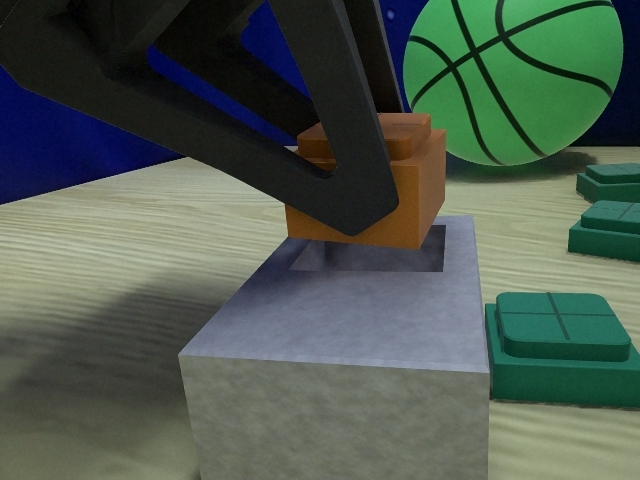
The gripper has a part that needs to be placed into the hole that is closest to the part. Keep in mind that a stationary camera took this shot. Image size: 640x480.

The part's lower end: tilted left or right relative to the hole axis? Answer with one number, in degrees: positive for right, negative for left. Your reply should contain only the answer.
0
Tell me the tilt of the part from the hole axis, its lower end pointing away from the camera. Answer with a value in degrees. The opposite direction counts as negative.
6
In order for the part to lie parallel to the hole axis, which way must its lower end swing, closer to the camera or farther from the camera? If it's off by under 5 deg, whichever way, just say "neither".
closer
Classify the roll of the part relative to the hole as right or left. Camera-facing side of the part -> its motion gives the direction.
left
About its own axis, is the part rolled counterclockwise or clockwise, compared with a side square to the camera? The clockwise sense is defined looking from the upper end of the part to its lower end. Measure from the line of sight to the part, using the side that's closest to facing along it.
clockwise
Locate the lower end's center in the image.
(370, 217)
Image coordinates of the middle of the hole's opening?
(373, 245)
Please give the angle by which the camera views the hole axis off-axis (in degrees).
71 deg
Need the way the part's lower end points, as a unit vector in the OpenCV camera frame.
[0.08, 0.91, 0.41]
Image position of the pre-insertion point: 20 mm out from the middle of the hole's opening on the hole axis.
(369, 169)
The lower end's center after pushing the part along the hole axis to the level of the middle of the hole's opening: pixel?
(372, 245)
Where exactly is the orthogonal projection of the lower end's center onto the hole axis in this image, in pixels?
(372, 218)
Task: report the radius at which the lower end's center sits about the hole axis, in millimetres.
1 mm
